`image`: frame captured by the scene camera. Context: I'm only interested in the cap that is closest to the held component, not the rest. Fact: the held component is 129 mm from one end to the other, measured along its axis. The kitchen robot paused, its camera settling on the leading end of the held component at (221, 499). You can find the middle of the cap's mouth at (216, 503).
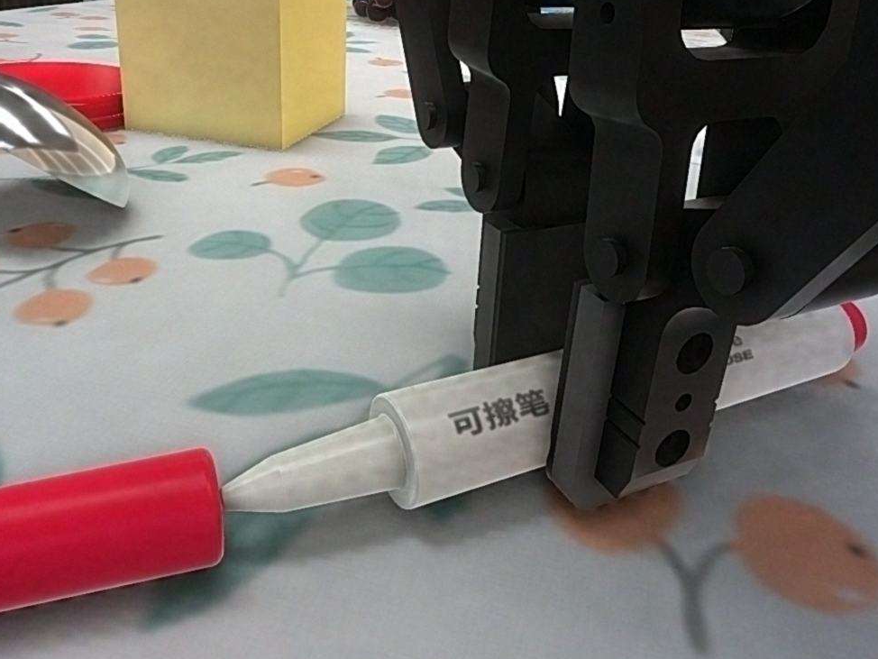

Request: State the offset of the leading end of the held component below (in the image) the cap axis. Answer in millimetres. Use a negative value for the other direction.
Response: -0.3
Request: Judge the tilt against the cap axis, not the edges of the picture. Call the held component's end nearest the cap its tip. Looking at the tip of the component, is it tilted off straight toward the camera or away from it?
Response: Toward
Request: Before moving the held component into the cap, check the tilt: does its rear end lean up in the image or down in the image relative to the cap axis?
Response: up
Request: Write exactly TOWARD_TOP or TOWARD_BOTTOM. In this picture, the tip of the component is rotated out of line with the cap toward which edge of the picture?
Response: TOWARD_BOTTOM
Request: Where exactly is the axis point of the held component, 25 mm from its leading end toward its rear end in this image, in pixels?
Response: (385, 453)
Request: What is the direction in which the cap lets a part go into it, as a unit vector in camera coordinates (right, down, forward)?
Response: [-0.93, 0.09, -0.34]
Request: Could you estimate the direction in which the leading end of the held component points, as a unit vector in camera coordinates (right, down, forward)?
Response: [-0.90, 0.14, -0.40]
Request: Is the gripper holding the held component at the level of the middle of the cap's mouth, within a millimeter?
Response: yes
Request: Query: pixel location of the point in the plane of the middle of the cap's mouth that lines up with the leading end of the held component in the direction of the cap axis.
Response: (215, 500)
